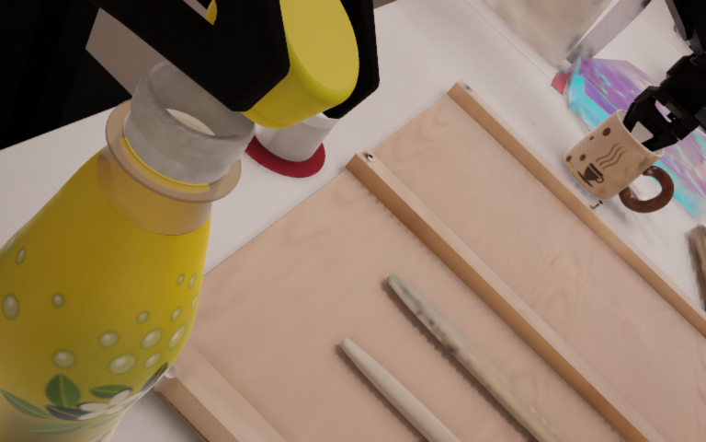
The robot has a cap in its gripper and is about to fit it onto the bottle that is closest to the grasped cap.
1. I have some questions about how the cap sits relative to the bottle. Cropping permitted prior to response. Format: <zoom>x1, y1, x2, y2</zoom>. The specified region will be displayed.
<zoom>90, 0, 360, 270</zoom>
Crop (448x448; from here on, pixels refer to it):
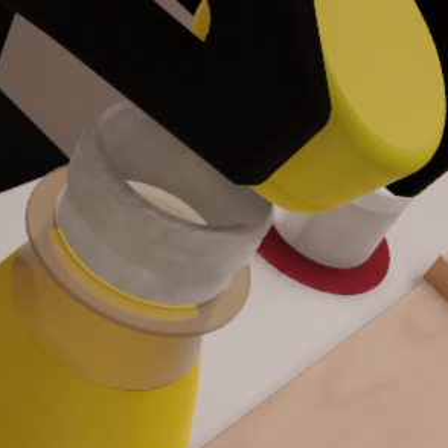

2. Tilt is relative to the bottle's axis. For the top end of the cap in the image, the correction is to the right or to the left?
left

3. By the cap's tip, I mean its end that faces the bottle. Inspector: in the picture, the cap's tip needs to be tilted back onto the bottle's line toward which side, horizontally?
Right

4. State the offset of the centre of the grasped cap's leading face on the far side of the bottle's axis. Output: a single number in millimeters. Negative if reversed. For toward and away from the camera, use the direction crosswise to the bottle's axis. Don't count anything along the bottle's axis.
5.9

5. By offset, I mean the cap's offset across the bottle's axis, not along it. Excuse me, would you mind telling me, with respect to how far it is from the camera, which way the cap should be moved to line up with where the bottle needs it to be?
Nearer the camera

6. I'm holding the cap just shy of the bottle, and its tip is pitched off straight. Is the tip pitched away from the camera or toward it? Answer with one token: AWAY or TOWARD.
AWAY

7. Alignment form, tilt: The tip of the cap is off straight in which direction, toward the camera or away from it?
The tip is off straight by 11.9° away from the camera.
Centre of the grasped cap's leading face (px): (276, 101)
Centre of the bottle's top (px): (187, 165)
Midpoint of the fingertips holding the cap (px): (371, 164)
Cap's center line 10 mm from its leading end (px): (334, 74)
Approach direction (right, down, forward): [-0.53, 0.59, 0.60]
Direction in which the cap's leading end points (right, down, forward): [-0.81, 0.20, 0.55]
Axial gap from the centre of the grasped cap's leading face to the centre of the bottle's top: 11.9 mm
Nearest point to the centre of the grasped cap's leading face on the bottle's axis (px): (223, 97)
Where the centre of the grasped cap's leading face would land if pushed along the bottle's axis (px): (239, 166)
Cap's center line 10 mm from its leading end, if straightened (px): (311, 41)
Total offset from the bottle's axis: 8.4 mm
